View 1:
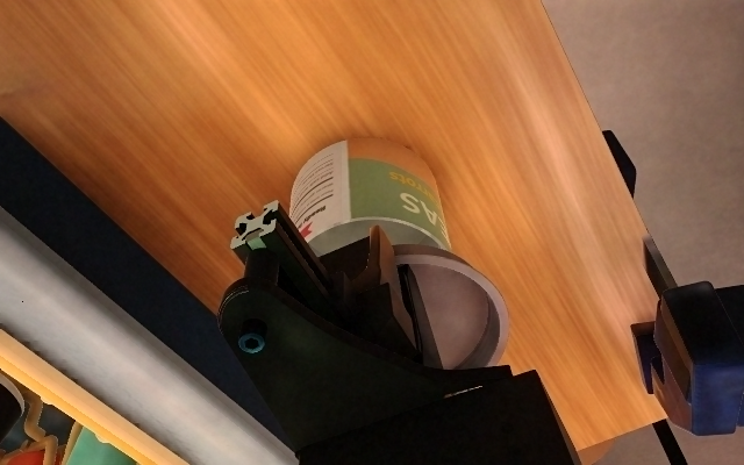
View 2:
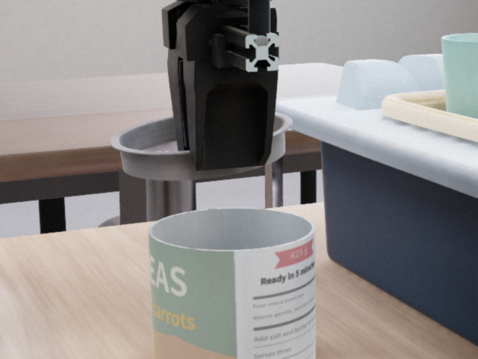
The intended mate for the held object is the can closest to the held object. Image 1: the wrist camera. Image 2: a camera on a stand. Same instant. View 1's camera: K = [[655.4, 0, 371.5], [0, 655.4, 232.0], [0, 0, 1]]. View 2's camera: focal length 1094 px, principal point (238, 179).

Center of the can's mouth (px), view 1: (370, 287)
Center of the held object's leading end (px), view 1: (397, 321)
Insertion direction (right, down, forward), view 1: [-0.05, -0.60, 0.80]
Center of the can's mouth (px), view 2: (231, 227)
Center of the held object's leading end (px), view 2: (204, 158)
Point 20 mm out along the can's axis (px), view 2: (230, 175)
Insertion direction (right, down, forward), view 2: [0.02, 0.98, 0.22]
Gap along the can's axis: 29 mm
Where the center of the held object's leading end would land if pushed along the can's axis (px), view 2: (206, 234)
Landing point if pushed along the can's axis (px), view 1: (391, 263)

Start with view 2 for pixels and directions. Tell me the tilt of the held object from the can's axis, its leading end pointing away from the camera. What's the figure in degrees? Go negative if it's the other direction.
2

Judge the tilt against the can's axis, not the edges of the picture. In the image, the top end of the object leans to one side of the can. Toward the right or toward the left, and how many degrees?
Toward the left, 5°

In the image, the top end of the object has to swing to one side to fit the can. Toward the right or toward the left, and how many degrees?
Toward the right, 5°

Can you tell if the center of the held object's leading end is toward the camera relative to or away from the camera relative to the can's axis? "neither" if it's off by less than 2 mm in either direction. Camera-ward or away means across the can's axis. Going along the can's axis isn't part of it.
Toward

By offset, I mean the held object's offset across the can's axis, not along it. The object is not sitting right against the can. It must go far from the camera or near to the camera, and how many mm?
Far from the camera, by 9 mm.
